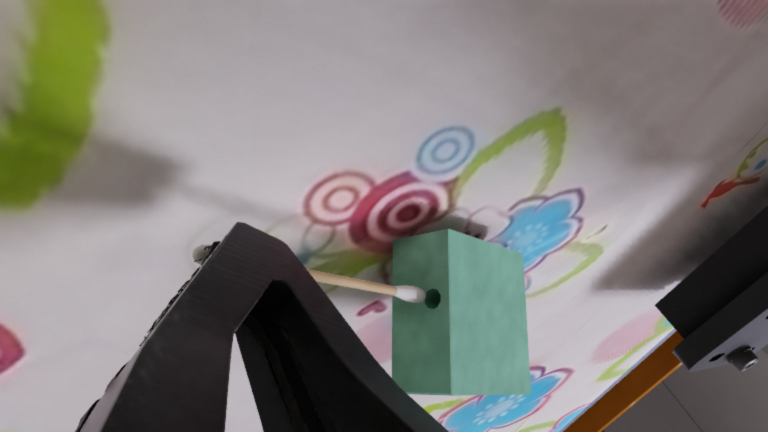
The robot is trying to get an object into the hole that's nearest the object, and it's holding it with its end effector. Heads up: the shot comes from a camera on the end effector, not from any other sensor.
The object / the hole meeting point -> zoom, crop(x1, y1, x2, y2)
crop(310, 210, 470, 370)
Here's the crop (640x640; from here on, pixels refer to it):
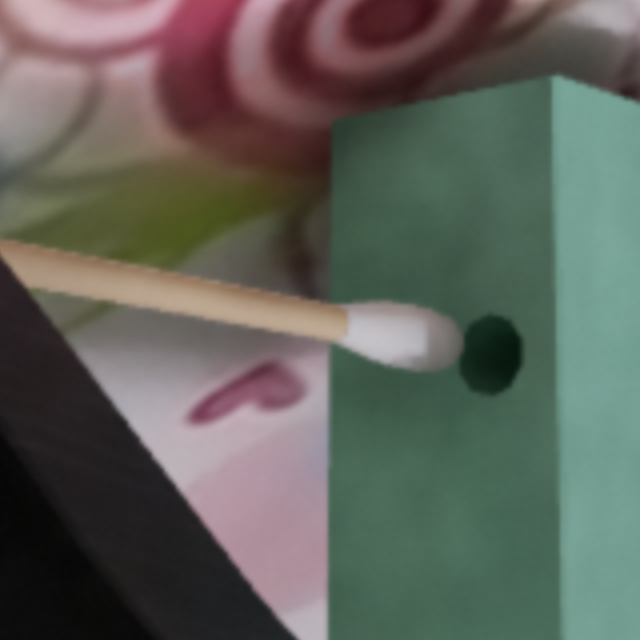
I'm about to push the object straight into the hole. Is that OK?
Not yet. Shift the object 2.8 mm nearer to the camera. Then guide it straight in.
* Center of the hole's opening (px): (490, 355)
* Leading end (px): (455, 345)
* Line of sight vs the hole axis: 38 deg
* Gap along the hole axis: 0.2 mm
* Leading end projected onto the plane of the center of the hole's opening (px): (457, 346)
